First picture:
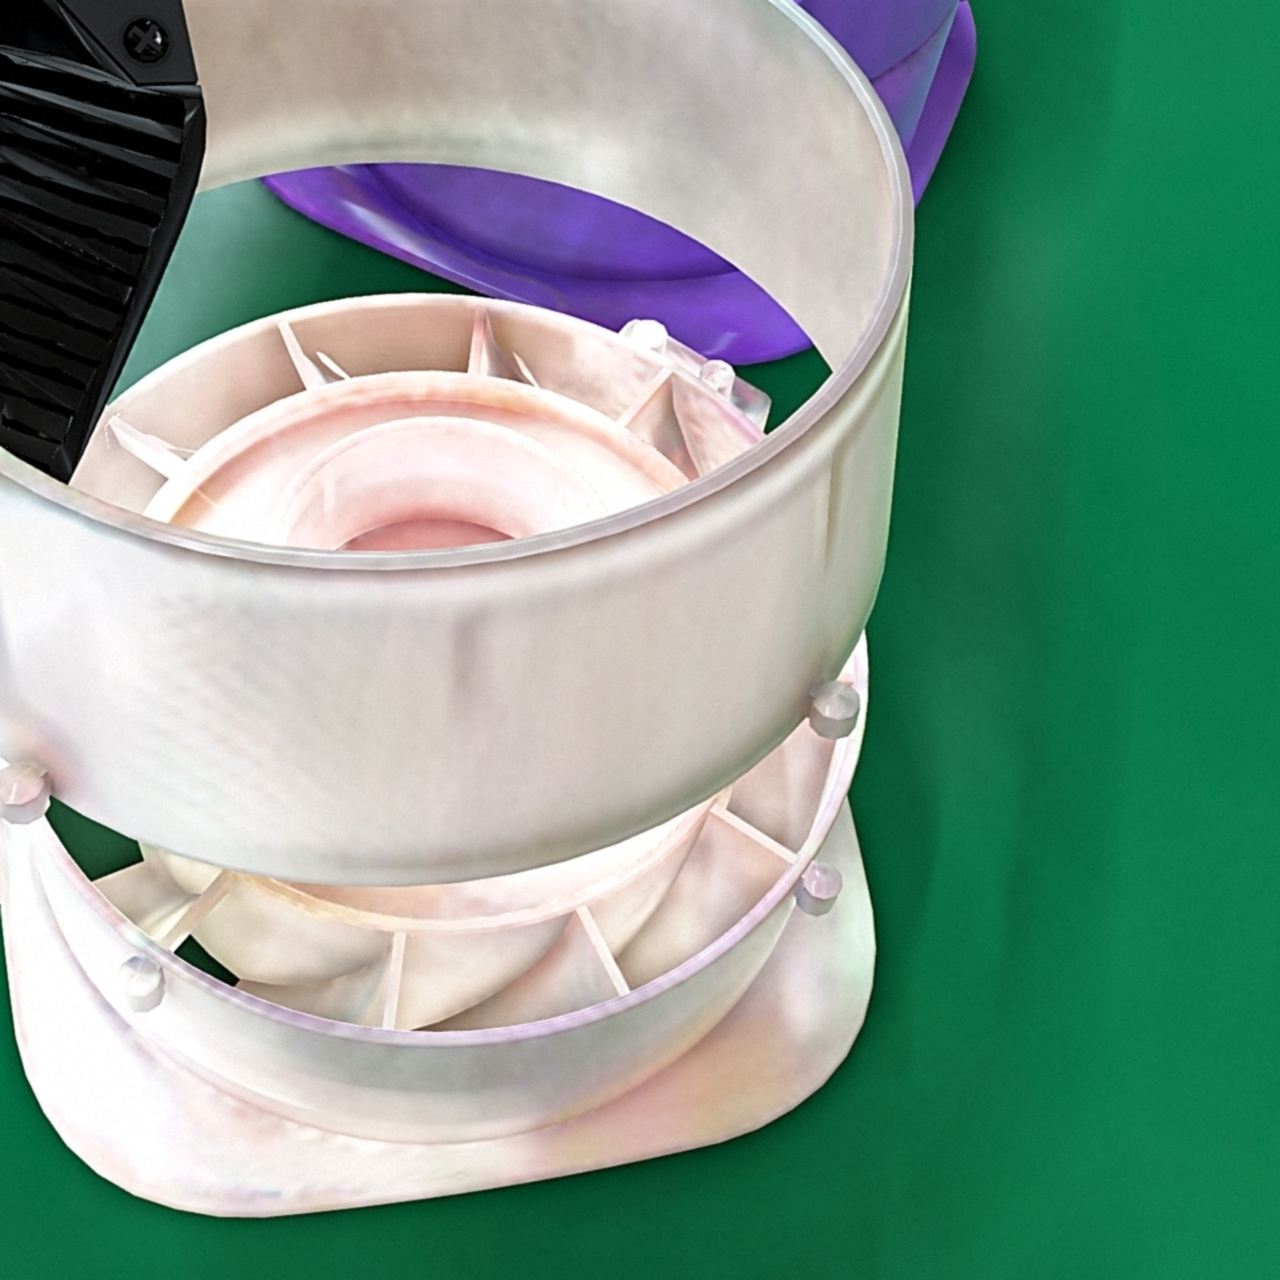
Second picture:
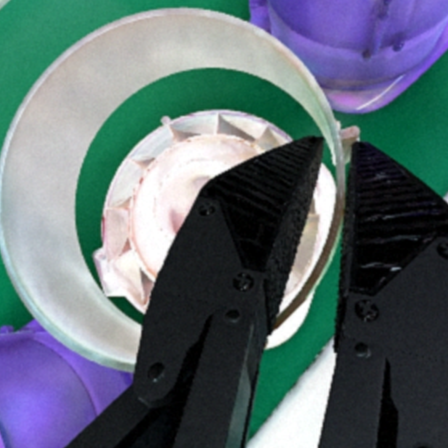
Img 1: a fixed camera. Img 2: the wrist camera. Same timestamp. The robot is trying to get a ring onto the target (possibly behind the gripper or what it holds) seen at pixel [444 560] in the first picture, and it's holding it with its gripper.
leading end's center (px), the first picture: [398, 469]
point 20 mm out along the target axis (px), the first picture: [450, 476]
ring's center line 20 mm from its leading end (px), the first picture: [395, 356]
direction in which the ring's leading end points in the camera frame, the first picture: [-0.07, 0.62, 0.78]
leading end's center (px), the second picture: [198, 196]
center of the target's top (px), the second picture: [198, 203]
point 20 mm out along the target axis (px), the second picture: [187, 192]
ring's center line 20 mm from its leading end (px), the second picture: [184, 189]
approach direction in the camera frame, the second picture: [0.15, 0.30, 0.94]
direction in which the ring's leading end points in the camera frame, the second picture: [0.18, 0.16, 0.97]
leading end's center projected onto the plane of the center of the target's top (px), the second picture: [210, 208]
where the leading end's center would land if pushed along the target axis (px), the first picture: [395, 561]
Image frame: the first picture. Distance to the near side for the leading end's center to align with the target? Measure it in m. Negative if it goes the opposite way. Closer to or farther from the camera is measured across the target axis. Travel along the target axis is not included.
-0.0007
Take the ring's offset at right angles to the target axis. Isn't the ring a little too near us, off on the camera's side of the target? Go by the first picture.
Yes
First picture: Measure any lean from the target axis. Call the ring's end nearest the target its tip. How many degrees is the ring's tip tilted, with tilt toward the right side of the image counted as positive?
2.8°
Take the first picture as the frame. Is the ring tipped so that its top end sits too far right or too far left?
left
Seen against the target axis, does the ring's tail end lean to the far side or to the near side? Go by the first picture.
far side
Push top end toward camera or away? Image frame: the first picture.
toward
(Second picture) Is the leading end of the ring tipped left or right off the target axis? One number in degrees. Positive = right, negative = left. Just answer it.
1.3
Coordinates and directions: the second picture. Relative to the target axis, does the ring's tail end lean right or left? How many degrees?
1.3° left
